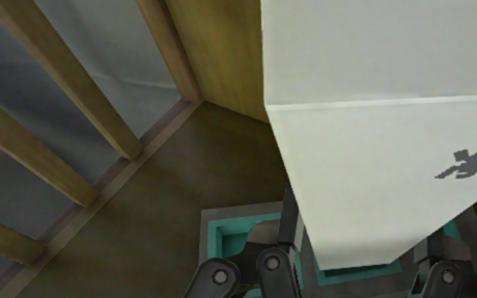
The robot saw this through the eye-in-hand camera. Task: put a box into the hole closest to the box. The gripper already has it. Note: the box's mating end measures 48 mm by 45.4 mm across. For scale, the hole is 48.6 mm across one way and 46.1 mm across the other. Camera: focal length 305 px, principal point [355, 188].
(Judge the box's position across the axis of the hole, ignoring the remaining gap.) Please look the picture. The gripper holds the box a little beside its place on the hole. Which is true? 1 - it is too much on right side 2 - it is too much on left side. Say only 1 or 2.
2
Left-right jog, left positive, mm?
-2.2 mm
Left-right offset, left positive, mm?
2.2 mm
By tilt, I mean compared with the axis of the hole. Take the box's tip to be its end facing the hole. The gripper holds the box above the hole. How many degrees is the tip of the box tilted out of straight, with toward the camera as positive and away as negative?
-10°
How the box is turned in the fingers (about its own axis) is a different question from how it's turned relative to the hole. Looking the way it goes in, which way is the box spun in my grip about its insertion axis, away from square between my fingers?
Counterclockwise
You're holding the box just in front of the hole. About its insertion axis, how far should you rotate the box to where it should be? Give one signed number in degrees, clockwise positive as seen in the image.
-4°
